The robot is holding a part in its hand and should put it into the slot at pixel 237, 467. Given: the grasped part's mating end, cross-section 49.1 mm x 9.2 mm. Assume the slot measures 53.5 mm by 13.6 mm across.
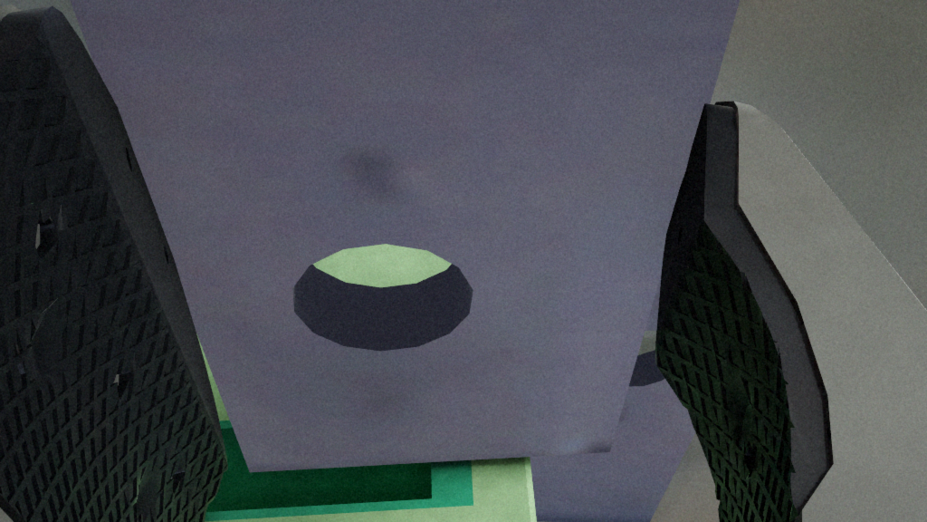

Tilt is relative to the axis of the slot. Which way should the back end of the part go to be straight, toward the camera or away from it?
Away from the camera, by 8°.

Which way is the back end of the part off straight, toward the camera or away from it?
Toward the camera, by 8°.

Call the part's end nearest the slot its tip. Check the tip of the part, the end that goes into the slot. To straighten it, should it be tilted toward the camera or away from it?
Toward the camera

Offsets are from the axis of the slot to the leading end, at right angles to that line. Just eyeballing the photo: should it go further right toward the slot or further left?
It should go further left.
